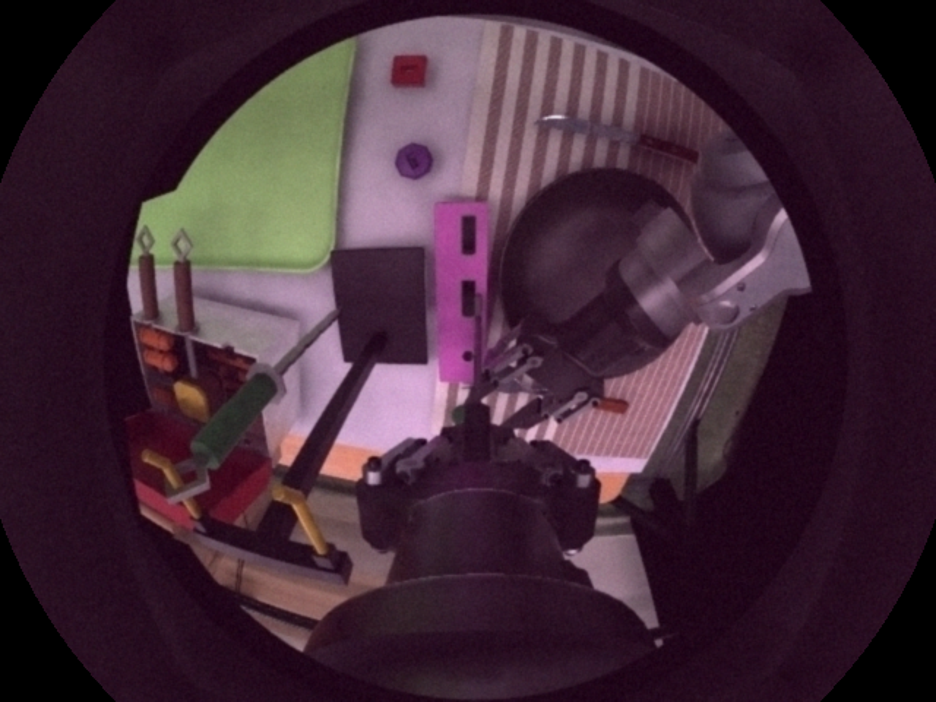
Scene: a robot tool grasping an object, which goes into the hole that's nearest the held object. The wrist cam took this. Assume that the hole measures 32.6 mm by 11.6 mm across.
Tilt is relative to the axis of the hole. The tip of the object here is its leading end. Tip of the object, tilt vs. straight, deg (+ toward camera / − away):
27°
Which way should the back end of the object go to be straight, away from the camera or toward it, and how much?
Toward the camera, 27 degrees.
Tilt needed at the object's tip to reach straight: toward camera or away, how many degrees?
Away, 27°
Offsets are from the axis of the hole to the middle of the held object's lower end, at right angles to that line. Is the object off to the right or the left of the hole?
It's off to the right.
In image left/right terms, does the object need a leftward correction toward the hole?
Yes
